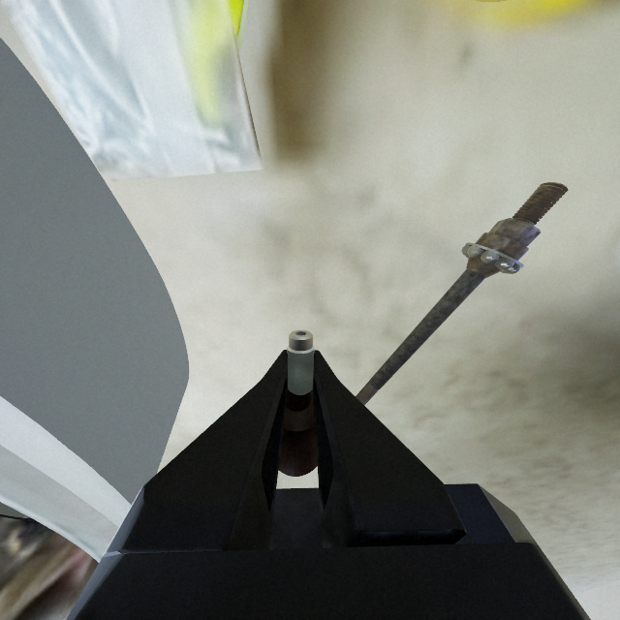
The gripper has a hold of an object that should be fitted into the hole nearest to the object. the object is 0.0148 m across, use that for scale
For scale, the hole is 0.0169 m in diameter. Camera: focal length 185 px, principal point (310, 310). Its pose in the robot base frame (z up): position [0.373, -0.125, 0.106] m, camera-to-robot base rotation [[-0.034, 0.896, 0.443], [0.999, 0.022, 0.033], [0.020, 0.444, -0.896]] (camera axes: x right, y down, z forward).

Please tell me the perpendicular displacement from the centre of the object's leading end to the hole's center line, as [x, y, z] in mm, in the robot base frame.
[0.0, -1.7, -0.4]

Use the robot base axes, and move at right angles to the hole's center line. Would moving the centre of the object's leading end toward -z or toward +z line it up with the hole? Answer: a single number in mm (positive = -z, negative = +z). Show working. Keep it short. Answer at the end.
Move to the right ≈ -1.7 mm, along [0.00, 1.00, -0.02]
Move away from the viewer ≈ 0.4 mm, along [0.00, -0.02, -1.00]
z: -1.7 × -0.02 + 0.4 × -1.0 = -0.4 mm
Final answer: 0.4

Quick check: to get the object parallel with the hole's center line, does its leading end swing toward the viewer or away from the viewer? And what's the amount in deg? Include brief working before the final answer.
If it were straight, the object would be seen about 41° from end-on
It's seen about 53° from end-on
Its back end leans 53 - 41 = 12° away from the viewer, so its leading end points toward the viewer
Final answer: away, 12 degrees

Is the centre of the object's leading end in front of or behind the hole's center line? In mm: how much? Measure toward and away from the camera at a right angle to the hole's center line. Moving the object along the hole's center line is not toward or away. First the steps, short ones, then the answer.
Leading end at (300, 388), hole at (297, 398)
Gap along the axis ≈ 8.3 mm
Pushed straight in, it lands at (300, 398)
Its miss has a component of 0.6 px toward the viewer
Scale that way ≈ 1.45 px/mm
Offset = 0.6 / 1.45 = 0.4 mm
Final answer: in front, 0.4 mm
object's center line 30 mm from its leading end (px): (300, 340)
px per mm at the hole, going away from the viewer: 1.4
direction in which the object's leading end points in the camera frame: [-0.02, 0.97, 0.23]
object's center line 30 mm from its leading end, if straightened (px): (301, 347)
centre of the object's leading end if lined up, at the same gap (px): (297, 388)
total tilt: 13 degrees
